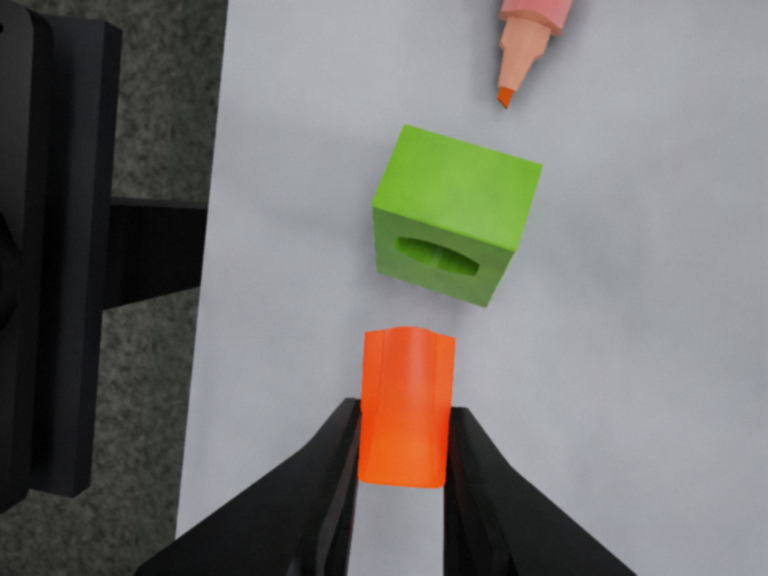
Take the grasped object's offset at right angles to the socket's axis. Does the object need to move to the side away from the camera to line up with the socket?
Yes

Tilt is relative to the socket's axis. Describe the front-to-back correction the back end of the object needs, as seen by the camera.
Leaning toward the camera

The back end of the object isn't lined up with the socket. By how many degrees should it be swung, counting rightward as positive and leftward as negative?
-16°

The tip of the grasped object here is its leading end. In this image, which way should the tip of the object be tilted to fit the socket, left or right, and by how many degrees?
Right, 16 degrees
